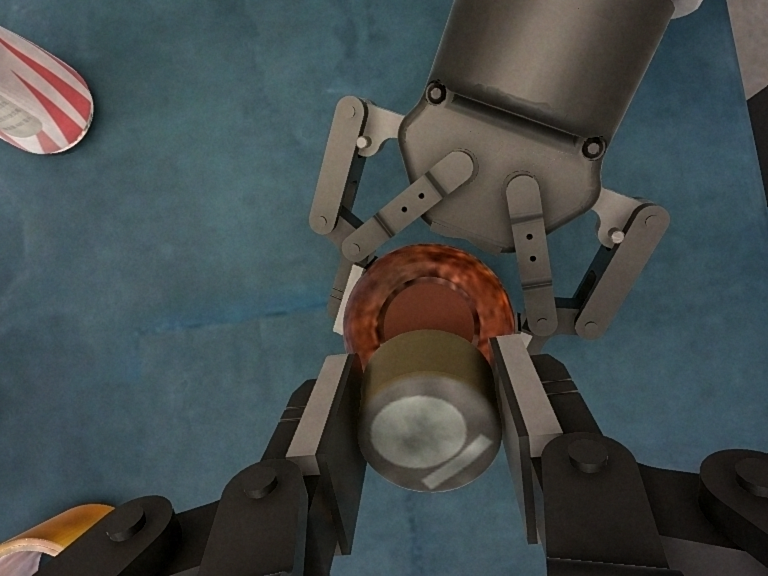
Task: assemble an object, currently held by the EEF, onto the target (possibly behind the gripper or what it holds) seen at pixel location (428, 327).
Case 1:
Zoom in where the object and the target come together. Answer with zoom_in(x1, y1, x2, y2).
zoom_in(190, 216, 550, 576)
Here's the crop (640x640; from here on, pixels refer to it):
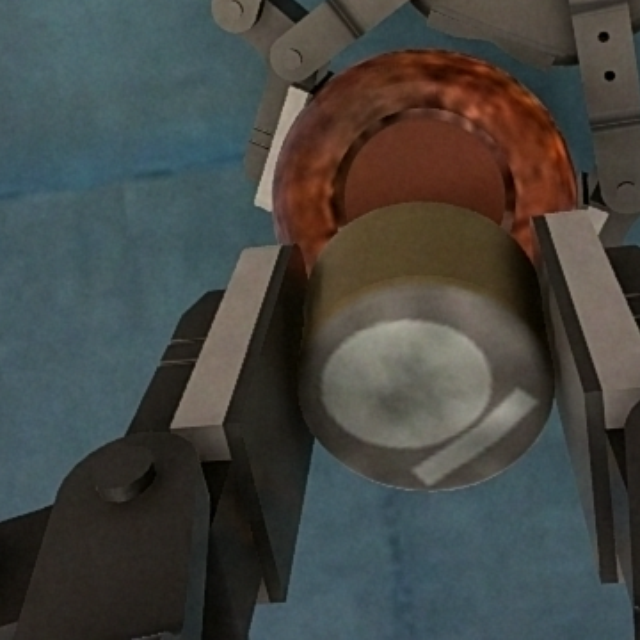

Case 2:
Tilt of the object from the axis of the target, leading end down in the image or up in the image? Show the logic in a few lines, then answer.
Leading end at (422, 306)
10 mm back along its center line: (423, 352)
If it were straight, that would be at (423, 315)
The difference has a component of 38.3 px down in the image
At about 8.49 px/mm, that's 38.3 / 8.49 = 4.5 mm
Its rear end leans asin(4.5 / 10) = 27° that way, so its leading end points up in the image
=> up

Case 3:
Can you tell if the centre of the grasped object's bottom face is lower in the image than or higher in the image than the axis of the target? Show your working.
Leading end at (422, 306), target at (424, 197)
Gap along the axis ≈ 20.5 mm
Pushed straight on, it lands at (421, 290)
Its miss has a component of 92.9 px down in the image
Scale that way ≈ 6.49 px/mm
Offset = 92.9 / 6.49 = 14.3 mm
=> lower
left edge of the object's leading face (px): (305, 305)
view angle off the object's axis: 33°
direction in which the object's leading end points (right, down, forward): [0.07, -0.37, 0.93]
